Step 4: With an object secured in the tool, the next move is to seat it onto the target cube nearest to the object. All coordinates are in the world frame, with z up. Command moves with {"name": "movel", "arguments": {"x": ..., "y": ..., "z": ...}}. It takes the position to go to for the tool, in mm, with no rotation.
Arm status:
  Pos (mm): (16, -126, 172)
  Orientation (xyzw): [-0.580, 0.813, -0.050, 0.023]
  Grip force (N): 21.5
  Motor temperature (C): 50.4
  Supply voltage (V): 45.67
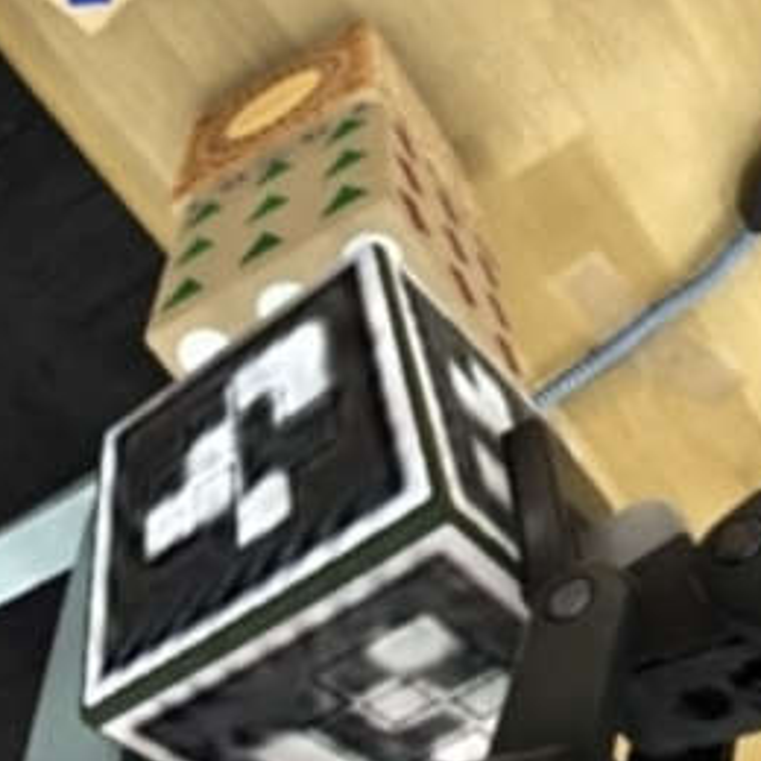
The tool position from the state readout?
(16, -126, 172)
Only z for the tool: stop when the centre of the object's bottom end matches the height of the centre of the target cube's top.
{"name": "movel", "arguments": {"x": 16, "y": -126, "z": 136}}
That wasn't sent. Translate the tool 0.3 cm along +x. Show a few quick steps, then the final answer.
Now at (16, -126, 172)
Move by (3, 0, 0)
x: 16 + 3 = 19
y: -126 + 0 = -126
z: 172 + 0 = 172
Answer: {"name": "movel", "arguments": {"x": 19, "y": -126, "z": 172}}
